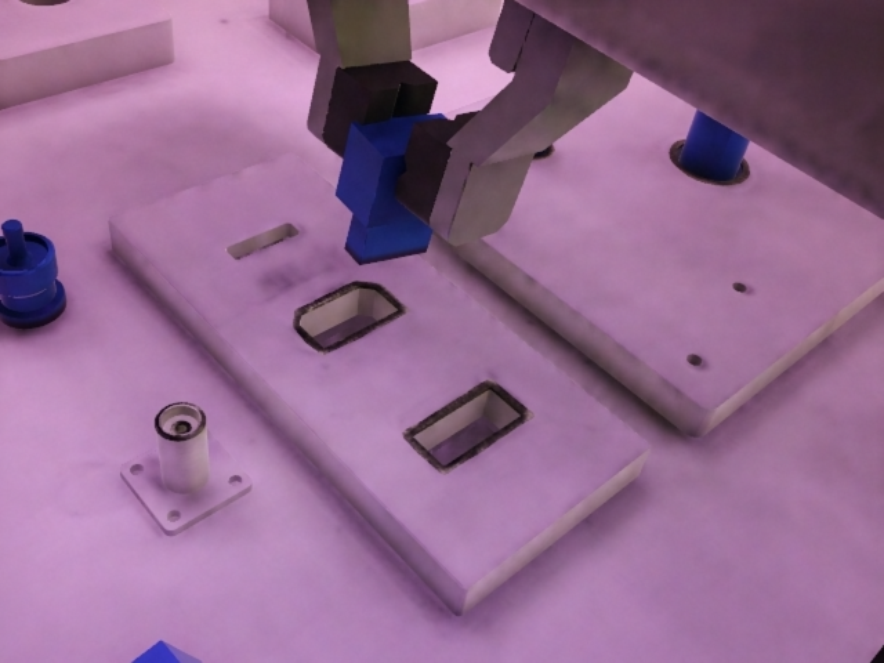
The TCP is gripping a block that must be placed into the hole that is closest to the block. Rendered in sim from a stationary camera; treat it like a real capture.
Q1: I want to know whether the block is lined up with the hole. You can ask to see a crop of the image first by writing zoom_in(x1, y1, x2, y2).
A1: zoom_in(240, 60, 550, 370)
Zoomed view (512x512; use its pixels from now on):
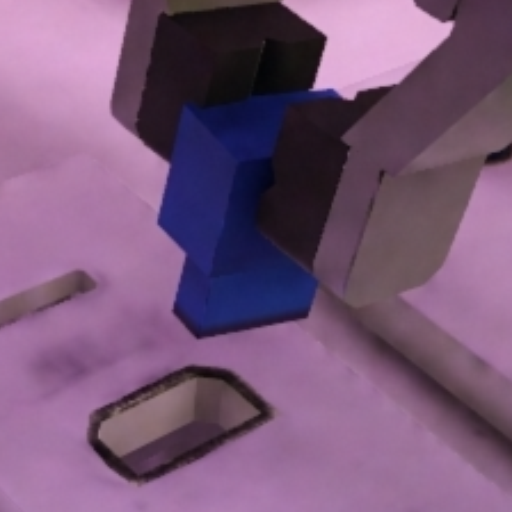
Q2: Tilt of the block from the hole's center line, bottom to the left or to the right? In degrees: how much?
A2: 8° left
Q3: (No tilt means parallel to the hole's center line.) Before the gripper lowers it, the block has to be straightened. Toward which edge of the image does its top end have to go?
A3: Left
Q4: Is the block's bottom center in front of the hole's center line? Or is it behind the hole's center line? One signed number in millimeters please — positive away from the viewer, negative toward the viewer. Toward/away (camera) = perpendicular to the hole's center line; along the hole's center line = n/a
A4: 6.2
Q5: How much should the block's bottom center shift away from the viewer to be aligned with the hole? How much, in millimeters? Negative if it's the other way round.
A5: -6.2
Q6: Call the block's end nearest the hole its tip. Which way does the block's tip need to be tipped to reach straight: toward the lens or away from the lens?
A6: Away from the lens, by 5°.
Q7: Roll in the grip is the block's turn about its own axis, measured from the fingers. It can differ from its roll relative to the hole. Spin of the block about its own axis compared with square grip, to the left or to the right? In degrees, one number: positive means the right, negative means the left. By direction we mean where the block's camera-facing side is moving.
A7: -9
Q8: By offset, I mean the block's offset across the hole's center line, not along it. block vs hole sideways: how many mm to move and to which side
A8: 6.1 mm, left
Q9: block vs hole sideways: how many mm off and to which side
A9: 6.1 mm, right
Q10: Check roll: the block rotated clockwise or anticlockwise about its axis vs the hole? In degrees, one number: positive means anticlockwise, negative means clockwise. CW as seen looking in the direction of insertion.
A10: -7
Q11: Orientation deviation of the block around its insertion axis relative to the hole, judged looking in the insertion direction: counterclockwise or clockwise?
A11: clockwise
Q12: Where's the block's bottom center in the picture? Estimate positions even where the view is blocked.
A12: (236, 310)
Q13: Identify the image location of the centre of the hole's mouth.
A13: (176, 418)
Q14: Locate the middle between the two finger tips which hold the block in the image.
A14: (266, 213)
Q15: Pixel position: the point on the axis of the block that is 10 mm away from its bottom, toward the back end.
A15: (255, 242)
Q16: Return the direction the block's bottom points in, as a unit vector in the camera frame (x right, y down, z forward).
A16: [-0.25, 0.75, 0.61]
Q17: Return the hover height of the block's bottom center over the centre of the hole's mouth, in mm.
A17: 13.2
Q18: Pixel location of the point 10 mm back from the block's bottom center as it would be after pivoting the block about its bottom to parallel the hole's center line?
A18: (243, 244)
